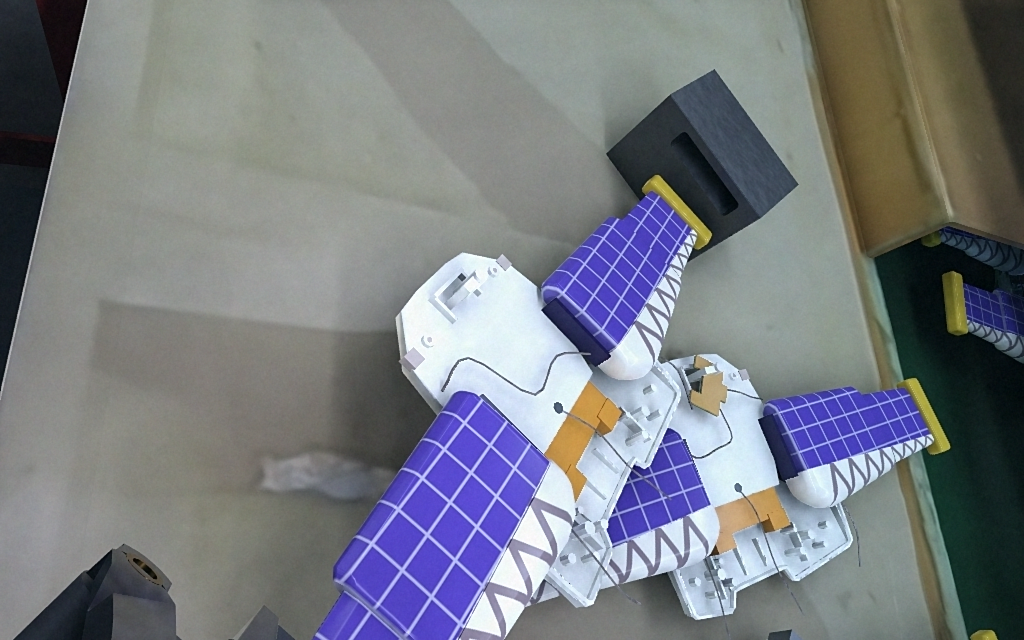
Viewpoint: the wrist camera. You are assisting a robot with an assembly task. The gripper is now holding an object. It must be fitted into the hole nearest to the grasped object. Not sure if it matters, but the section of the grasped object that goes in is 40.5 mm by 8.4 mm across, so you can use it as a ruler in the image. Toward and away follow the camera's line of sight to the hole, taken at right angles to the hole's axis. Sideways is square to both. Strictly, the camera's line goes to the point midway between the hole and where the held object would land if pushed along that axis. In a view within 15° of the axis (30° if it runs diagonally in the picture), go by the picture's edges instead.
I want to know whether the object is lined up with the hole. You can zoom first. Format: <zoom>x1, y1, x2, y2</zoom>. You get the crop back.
<zoom>470, 20, 820, 370</zoom>
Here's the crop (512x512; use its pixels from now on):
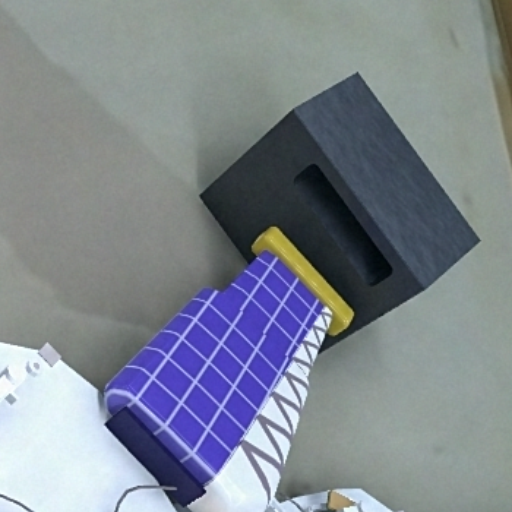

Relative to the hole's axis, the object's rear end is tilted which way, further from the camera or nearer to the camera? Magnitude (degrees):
12.4 degrees nearer

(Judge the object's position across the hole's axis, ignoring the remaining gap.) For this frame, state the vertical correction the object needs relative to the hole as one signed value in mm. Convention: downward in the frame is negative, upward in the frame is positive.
+6.0 mm

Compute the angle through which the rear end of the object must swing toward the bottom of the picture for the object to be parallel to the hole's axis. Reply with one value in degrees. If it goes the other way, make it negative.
-9.9

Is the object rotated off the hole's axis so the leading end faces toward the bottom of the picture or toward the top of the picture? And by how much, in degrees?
9.9 degrees up

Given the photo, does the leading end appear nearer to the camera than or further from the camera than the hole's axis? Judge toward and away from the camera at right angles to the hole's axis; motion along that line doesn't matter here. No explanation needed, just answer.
Further

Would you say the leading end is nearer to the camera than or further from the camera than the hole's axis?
Further

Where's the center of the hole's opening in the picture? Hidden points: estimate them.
[342, 225]

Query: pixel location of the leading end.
[307, 275]

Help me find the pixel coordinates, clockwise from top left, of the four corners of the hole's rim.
[290, 180], [314, 160], [395, 272], [369, 289]

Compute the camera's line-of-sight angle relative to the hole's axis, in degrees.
36.0

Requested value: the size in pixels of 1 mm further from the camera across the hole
2.7

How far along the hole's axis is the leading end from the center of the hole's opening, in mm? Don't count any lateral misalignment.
7.5 mm

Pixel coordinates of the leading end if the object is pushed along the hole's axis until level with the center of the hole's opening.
[318, 266]
